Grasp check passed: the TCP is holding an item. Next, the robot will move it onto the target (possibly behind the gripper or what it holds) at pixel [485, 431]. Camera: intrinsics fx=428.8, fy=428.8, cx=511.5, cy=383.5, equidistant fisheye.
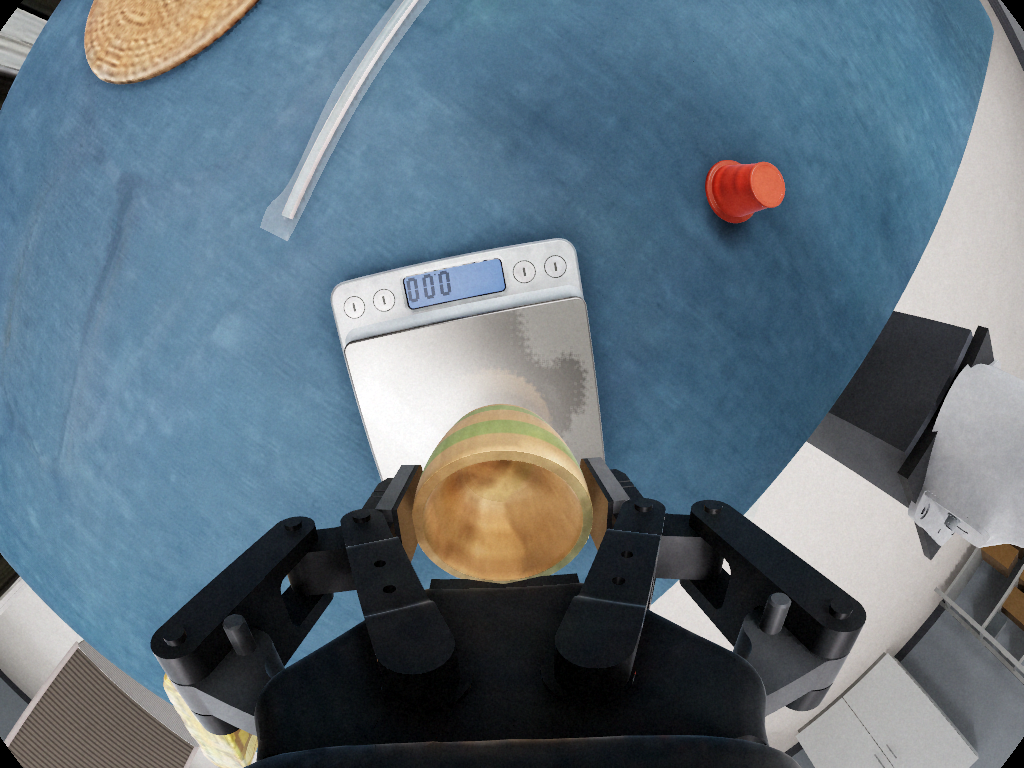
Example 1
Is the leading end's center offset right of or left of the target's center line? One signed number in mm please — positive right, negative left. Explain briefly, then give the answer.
Leading end at [501, 455], target at [485, 431]
Gap along the axis ≈ 6.3 mm
Pushed straight on, it lands at [499, 448]
Its miss has a component of 12.0 px right
Scale that way ≈ 2.39 px/mm
Offset = 12.0 / 2.39 = 5.0 mm
Answer: 5.0

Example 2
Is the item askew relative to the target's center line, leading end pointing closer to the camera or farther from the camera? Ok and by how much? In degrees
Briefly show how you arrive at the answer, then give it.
If it were straight, the item would be seen about 26° from end-on
It's seen about 31° from end-on
Its tail end leans 31 - 26 = 5° farther from the camera, so its leading end points closer to the camera
Answer: 5° closer

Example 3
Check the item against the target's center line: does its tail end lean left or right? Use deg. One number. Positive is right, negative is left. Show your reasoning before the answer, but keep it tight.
Leading end at [501, 455]
30 mm back along its center line: [502, 499]
If it were straight, that would be at [507, 492]
The difference has a component of 6.0 px left
At about 2.87 px/mm, that's 6.0 / 2.87 = 2.1 mm
Its tail end leans asin(2.1 / 30) = 4° that way, so its leading end points right
Answer: -4

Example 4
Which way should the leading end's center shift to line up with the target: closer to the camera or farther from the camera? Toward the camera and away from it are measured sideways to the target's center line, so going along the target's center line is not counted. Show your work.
Leading end at [501, 455], target at [485, 431]
Gap along the axis ≈ 6.3 mm
Pushed straight on, it lands at [499, 448]
Its miss has a component of 19.0 px farther from the camera
Scale that way ≈ 2.18 px/mm
Offset = 19.0 / 2.18 = 8.7 mm
Answer: Closer

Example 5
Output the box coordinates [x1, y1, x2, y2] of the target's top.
[340, 294, 609, 542]

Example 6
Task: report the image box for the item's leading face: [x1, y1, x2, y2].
[443, 402, 558, 501]

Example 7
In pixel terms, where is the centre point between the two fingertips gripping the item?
[502, 489]

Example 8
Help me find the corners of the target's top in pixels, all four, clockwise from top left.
[340, 343], [585, 294], [609, 502], [403, 542]
